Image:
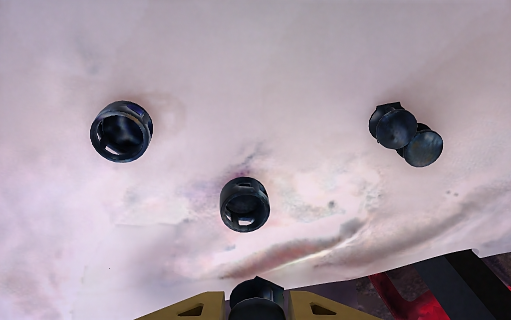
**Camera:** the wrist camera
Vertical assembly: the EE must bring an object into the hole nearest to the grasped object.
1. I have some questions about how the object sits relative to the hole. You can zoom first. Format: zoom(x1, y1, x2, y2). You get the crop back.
zoom(160, 150, 330, 320)
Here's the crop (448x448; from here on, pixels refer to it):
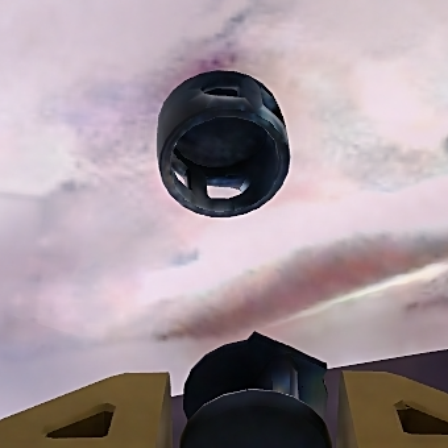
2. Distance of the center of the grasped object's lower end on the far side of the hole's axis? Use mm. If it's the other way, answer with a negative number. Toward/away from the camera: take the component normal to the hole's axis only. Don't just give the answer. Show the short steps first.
Leading end at [255, 394], hole at [225, 165]
Gap along the axis ≈ 35.4 mm
Pushed straight in, it lands at [225, 177]
Its miss has a component of 11.5 px away from the camera
Scale that way ≈ 6.84 px/mm
Offset = 11.5 / 6.84 = 1.7 mm
Answer: +1.7
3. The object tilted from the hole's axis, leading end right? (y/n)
Yes
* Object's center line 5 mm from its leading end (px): [255, 436]
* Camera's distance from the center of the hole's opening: 12.5 cm
